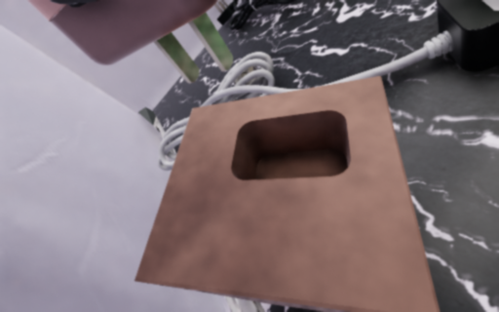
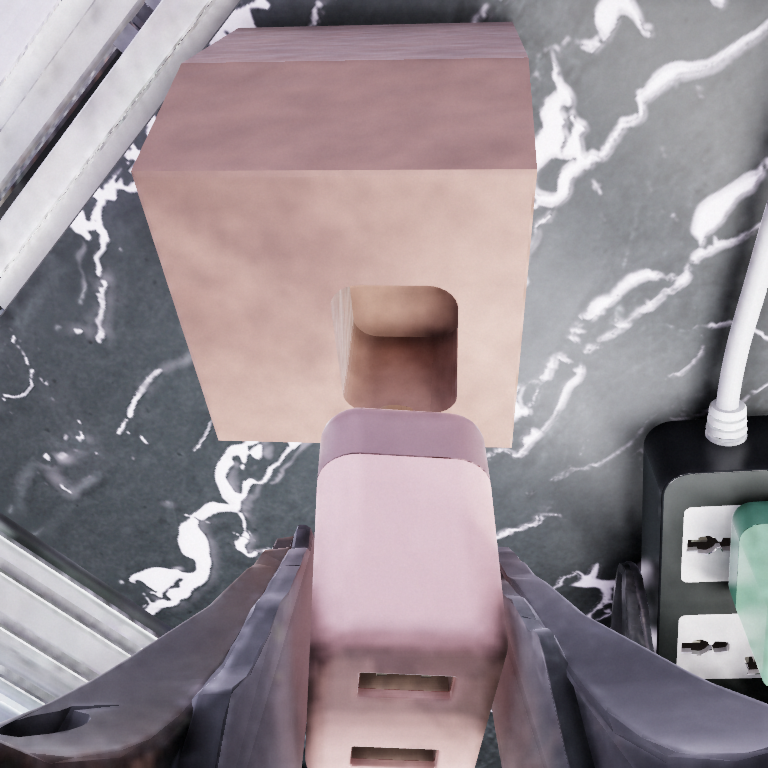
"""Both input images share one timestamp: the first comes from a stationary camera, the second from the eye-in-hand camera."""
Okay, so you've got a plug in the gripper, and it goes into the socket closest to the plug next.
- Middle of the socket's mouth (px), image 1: (286,144)
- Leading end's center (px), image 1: (211,73)
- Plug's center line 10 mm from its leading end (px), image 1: (188,41)
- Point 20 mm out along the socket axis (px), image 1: (273,107)
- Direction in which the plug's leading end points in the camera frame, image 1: [0.49, 0.58, 0.66]
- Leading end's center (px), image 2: (393,432)
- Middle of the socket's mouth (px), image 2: (396,354)
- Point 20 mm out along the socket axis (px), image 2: (391,420)
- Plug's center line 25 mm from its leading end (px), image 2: (395,528)
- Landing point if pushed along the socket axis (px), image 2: (404,309)
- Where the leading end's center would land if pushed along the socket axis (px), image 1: (251,143)

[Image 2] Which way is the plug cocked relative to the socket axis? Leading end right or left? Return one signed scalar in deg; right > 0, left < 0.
-3.9

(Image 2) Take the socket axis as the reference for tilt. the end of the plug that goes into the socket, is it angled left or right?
left

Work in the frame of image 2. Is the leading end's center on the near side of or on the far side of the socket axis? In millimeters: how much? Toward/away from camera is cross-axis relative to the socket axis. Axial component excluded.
Near side, 14.3 mm

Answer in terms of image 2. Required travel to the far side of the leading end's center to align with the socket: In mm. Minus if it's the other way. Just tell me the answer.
14.3

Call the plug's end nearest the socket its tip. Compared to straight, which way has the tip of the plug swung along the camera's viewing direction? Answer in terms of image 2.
Away from the camera

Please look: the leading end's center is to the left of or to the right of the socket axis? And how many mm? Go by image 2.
Right, 0.8 mm

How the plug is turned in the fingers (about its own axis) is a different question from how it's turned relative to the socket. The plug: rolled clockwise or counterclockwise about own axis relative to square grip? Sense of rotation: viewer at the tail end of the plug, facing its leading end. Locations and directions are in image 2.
Clockwise

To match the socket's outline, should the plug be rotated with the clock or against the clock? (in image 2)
against

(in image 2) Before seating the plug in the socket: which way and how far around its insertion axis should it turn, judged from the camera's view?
counterclockwise 7.4°
